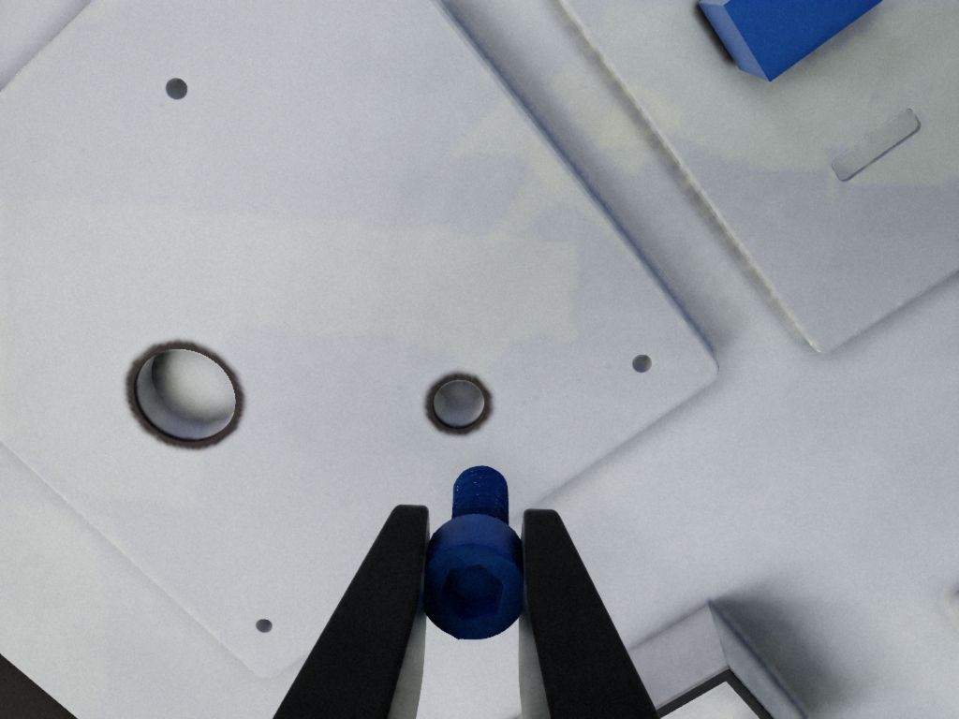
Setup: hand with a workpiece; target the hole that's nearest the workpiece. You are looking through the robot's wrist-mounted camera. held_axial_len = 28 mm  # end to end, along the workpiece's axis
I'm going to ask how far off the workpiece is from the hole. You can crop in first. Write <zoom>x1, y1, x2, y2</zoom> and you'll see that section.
<zoom>220, 200, 660, 640</zoom>
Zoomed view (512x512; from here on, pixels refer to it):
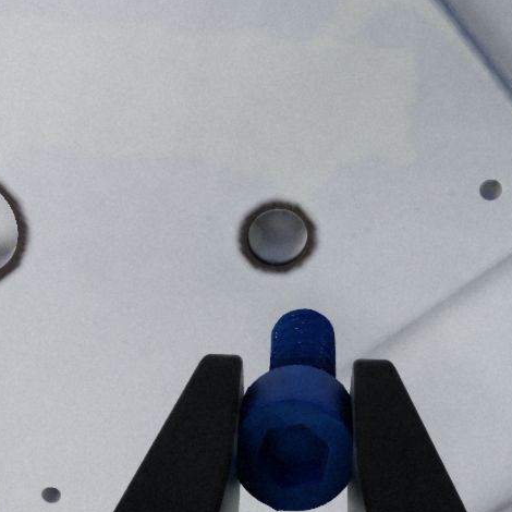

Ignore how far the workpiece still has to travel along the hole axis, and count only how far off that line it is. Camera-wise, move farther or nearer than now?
Farther

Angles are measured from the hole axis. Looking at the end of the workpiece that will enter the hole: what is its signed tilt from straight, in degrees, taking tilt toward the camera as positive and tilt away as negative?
-5°

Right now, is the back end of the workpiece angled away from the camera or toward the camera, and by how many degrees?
Toward the camera, 5 degrees
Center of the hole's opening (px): (277, 238)
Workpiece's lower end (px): (303, 336)
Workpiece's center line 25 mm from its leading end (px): (296, 440)
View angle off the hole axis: 25°
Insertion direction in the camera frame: [0.04, -0.37, 0.93]
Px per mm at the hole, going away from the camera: 6.0
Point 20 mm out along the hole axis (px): (268, 300)
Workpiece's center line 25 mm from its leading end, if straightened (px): (294, 460)
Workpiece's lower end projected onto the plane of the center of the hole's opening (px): (311, 225)
